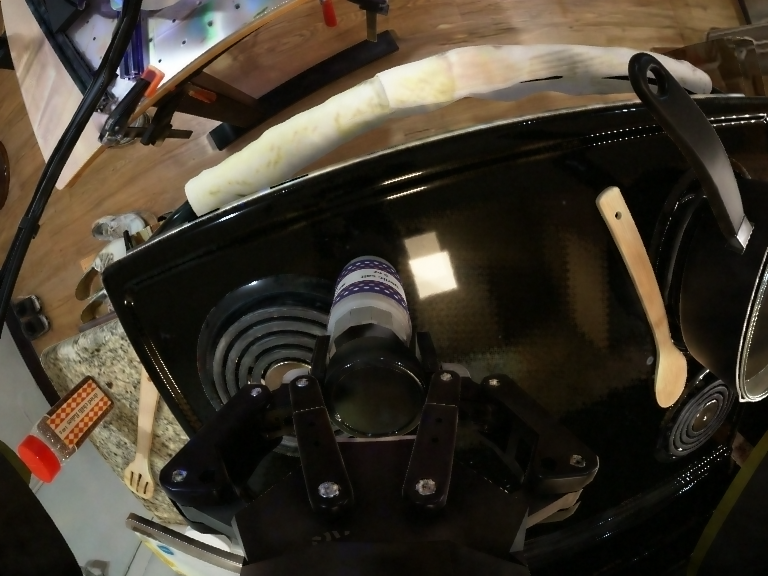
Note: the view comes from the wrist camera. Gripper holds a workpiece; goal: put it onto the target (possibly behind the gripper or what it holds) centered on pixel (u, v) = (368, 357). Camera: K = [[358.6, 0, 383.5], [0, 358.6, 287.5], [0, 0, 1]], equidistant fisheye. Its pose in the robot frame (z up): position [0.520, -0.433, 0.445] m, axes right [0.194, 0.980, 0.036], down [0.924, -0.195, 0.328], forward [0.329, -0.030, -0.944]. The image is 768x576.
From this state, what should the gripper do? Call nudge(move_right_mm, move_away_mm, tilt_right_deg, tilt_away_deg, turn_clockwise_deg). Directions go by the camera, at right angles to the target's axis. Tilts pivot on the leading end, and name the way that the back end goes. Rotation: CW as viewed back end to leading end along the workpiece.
nudge(-2.7, -8.0, 0, 1, 0)
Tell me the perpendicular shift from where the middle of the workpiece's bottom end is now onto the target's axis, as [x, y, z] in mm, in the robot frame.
[-8.4, -1.0, 0.0]
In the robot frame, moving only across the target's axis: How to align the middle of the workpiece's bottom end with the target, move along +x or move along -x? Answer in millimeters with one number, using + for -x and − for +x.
8.4
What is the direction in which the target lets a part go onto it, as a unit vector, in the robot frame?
[0.00, 0.00, -1.00]
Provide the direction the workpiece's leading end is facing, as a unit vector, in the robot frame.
[0.01, -0.01, -1.00]
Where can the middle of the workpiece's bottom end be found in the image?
[374, 377]
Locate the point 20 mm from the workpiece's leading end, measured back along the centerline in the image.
[375, 402]
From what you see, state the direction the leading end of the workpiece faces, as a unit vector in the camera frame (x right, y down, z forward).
[-0.04, -0.31, 0.95]
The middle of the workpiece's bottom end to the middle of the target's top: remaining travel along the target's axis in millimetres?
4.5 mm
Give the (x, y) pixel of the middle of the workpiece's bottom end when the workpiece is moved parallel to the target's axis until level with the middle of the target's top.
[374, 372]
